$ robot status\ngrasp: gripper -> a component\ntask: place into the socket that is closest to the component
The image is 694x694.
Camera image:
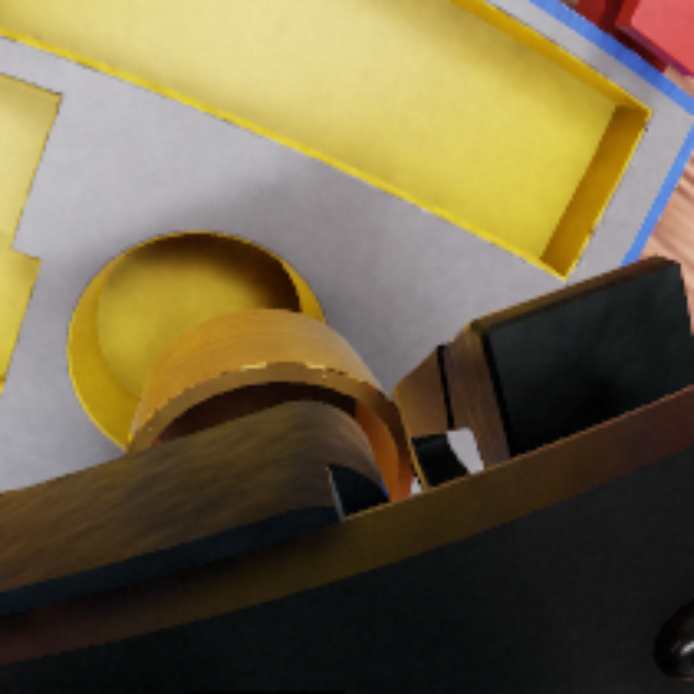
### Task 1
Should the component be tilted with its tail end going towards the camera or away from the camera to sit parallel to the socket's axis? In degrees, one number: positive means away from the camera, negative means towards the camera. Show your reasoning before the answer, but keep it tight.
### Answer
If it were straight, the component would be seen about 29° from end-on
It's seen about 38° from end-on
Its tail end leans 38 - 29 = 9° away from the camera, so its leading end points towards the camera
Answer: -9
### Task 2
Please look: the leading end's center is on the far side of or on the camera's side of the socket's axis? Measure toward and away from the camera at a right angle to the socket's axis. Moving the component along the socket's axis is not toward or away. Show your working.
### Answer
Leading end at (255, 406), socket at (198, 361)
Gap along the axis ≈ 6.2 mm
Pushed straight in, it lands at (254, 394)
Its miss has a component of 35.5 px away from the camera
Scale that way ≈ 3.98 px/mm
Offset = 35.5 / 3.98 = 8.9 mm
Answer: Far side
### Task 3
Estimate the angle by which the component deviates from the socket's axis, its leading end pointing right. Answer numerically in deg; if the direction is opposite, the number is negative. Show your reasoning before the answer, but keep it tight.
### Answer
Leading end at (255, 406)
10 mm back along its center line: (260, 435)
If it were straight, that would be at (258, 429)
The difference has a component of 2.2 px right
At about 4.8 px/mm, that's 2.2 / 4.8 = 0.5 mm
Its tail end leans asin(0.5 / 10) = 3° that way, so its leading end points left
Answer: -3
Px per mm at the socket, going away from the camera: 4.1
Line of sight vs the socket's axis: 25°
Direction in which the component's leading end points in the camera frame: [-0.11, -0.54, 0.83]
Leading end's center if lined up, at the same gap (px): (198, 373)
